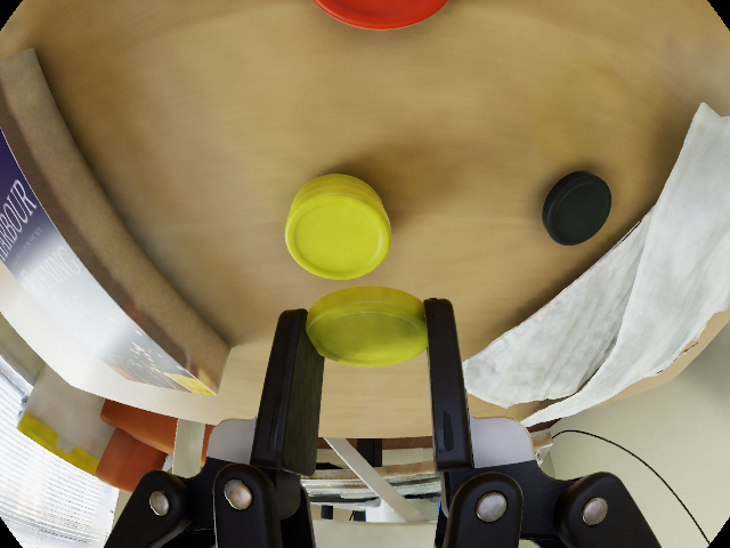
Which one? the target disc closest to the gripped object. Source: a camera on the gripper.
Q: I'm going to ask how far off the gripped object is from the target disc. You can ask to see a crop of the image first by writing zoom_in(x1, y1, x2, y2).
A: zoom_in(220, 180, 470, 430)
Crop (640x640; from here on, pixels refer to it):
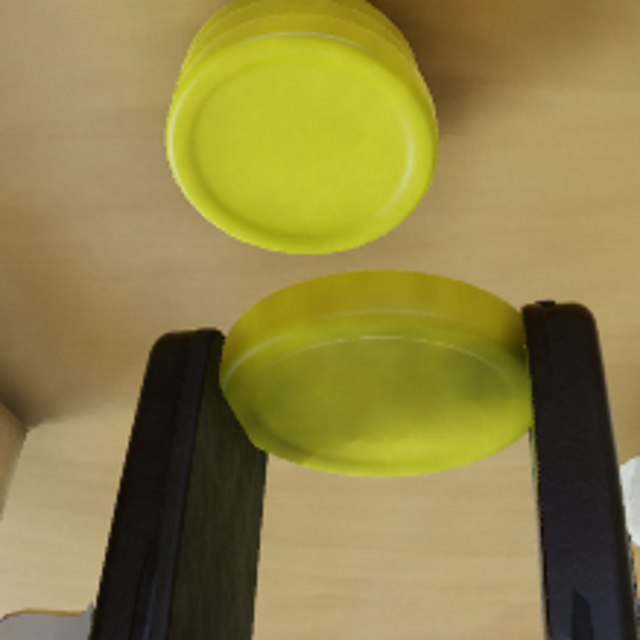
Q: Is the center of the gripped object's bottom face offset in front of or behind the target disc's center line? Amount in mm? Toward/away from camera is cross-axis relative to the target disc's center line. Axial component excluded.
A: 7.7 mm behind
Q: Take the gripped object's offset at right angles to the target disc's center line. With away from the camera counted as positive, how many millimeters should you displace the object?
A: -7.7 mm
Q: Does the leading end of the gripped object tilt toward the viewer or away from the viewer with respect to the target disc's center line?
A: toward
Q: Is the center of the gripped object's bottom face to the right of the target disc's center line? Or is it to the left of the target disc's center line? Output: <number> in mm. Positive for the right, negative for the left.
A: +9.8
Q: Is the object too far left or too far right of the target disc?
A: right
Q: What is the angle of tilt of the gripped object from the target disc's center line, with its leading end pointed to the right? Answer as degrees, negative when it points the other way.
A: 0
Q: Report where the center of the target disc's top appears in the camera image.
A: (300, 157)
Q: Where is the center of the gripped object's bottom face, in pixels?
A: (382, 364)
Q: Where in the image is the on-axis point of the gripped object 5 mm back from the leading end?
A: (382, 408)
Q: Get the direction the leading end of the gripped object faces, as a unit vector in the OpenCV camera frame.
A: [0.01, -0.75, 0.66]
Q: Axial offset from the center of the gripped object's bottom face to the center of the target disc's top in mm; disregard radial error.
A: 23.3 mm
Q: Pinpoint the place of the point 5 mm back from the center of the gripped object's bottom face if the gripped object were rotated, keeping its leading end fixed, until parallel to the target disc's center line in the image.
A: (382, 405)
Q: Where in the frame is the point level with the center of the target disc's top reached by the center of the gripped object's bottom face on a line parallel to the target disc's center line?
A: (380, 212)
